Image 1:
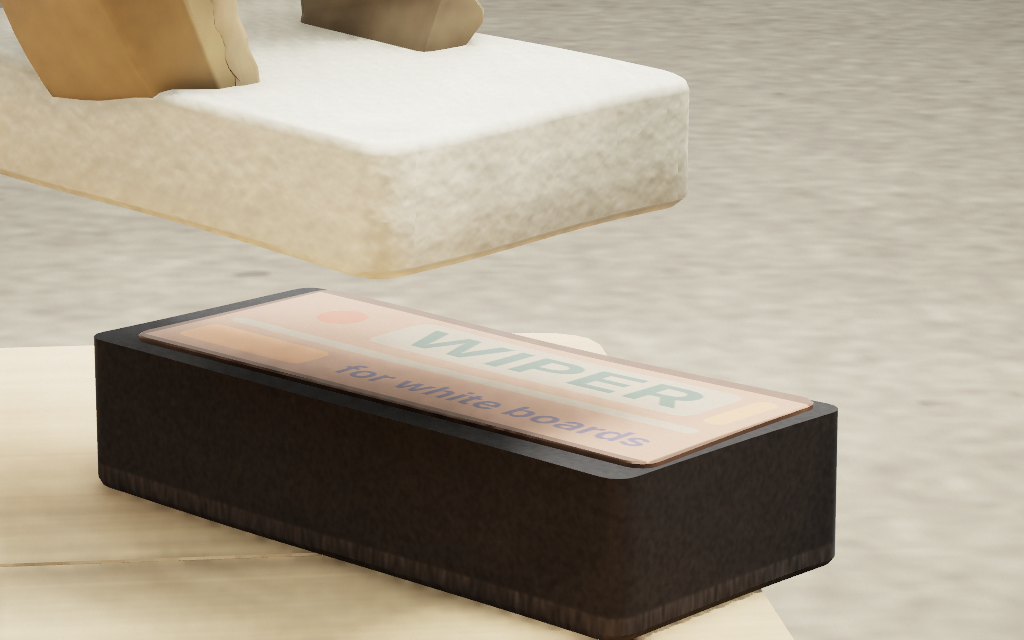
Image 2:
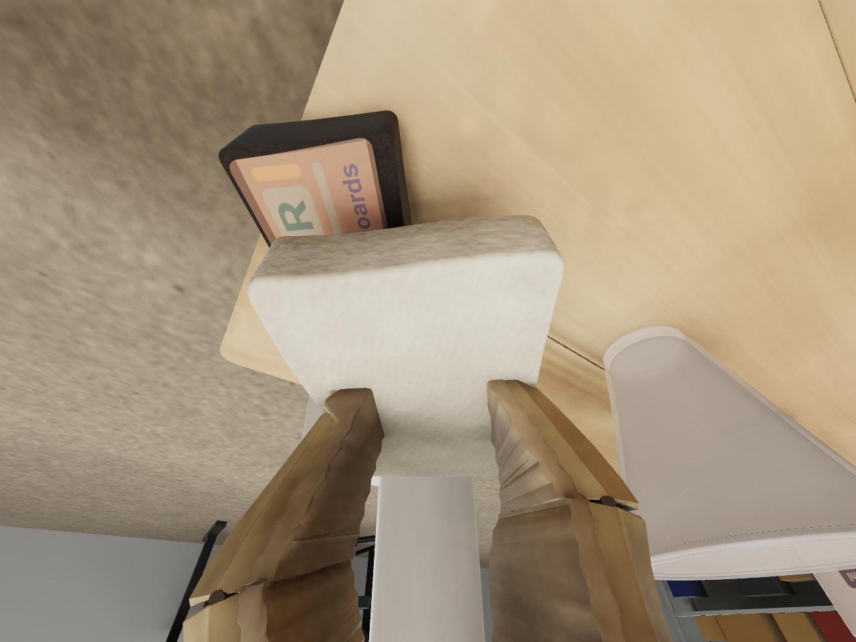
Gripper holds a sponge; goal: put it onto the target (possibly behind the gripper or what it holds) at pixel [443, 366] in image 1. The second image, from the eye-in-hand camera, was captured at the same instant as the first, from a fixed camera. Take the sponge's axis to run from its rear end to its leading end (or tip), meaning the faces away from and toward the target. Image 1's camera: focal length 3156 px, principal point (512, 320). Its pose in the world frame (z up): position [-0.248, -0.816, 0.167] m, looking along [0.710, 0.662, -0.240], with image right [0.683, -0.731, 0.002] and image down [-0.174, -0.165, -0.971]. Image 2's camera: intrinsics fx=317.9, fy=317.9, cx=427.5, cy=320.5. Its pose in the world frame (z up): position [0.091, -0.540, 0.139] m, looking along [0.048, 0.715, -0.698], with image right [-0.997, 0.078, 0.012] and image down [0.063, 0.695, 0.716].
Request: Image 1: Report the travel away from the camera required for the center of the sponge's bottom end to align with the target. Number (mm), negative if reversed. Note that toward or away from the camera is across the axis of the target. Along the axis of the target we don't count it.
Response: +19.3
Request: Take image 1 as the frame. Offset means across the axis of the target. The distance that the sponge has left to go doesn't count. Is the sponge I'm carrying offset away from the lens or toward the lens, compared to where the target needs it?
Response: It's offset toward the lens.
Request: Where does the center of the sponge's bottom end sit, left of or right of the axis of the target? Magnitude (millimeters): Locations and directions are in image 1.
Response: 26.7 mm left
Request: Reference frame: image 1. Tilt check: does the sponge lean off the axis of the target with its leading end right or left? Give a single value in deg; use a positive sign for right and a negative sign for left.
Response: -1
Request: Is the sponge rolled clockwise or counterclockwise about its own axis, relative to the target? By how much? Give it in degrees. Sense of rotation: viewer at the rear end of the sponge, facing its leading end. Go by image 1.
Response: 2° counterclockwise
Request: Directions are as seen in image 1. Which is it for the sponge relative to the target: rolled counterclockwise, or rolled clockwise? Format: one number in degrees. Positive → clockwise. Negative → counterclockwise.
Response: -2
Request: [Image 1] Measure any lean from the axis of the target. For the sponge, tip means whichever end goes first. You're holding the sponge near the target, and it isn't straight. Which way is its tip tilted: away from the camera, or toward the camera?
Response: away
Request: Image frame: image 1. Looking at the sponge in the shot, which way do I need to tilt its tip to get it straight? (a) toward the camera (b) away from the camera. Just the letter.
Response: a
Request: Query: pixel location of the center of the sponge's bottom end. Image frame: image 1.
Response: (283, 172)
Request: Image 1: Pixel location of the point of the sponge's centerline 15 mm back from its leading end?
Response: (284, 83)
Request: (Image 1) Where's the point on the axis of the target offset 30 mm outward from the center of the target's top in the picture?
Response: (443, 196)
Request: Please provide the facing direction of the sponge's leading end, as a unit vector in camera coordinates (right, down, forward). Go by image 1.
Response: [-0.03, 0.96, 0.29]
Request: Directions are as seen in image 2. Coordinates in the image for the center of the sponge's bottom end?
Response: (424, 365)
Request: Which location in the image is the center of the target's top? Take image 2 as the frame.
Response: (353, 296)
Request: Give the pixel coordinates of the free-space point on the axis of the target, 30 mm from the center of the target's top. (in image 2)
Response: (341, 346)
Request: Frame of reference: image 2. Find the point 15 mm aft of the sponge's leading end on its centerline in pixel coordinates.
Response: (425, 399)
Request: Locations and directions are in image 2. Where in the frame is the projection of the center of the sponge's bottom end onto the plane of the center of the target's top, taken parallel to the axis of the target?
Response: (424, 299)
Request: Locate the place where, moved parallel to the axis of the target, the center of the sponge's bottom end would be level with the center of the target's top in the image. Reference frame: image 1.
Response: (287, 397)
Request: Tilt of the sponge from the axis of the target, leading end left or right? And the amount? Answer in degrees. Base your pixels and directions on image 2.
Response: 0°
